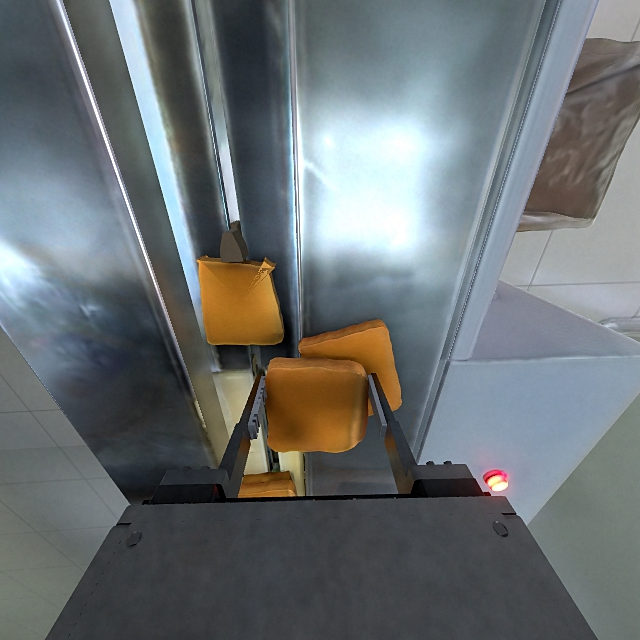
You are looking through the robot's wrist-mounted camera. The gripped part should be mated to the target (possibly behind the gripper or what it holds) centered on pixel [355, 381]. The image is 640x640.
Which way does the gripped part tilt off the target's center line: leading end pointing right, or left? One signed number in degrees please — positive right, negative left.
+2
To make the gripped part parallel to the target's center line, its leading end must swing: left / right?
left
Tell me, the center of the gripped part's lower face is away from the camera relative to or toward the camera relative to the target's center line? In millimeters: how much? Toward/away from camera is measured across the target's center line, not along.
away, 11.1 mm
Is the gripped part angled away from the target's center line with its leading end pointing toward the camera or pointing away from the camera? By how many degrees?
0 deg
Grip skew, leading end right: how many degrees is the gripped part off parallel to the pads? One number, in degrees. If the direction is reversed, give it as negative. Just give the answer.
0
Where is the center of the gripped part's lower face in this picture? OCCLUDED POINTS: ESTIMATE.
[317, 402]
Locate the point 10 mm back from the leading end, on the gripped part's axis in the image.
[317, 412]
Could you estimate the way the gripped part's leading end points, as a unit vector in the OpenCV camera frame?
[-0.02, -0.48, 0.88]
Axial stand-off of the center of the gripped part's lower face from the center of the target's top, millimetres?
5.0 mm
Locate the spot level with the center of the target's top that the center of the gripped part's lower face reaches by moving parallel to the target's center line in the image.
[316, 397]
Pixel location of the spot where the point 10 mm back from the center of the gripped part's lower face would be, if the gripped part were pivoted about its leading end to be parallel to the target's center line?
[317, 412]
